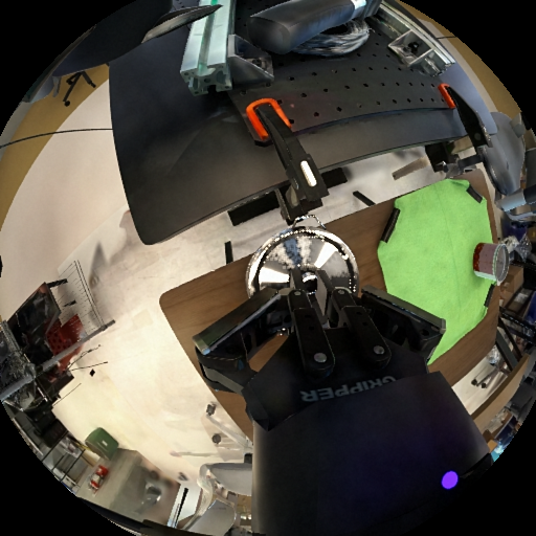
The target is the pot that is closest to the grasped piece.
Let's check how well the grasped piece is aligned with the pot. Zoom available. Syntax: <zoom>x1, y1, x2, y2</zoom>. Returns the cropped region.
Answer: <zoom>180, 190, 380, 390</zoom>
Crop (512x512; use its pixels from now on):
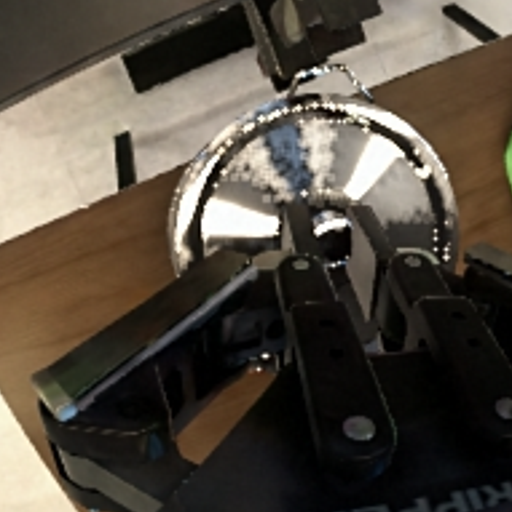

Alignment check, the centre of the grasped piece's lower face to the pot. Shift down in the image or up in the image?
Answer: Down

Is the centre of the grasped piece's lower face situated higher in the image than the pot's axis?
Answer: Yes

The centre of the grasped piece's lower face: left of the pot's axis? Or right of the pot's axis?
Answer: Right

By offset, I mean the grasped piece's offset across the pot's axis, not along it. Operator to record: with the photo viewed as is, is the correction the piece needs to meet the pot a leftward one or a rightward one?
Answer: Leftward

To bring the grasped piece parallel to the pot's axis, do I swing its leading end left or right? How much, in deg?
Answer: 0.0°

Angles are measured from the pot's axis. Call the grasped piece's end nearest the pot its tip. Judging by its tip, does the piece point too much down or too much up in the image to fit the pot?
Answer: down
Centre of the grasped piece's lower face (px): [323, 238]
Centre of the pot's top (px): [287, 233]
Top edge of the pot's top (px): [289, 112]
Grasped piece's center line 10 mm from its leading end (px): [328, 239]
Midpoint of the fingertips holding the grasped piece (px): [325, 230]

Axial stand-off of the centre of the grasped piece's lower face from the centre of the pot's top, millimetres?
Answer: Hard to tell when looking along the axis: probably 30 to 53 mm. A look from the side would settle it.
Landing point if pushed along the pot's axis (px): [306, 215]
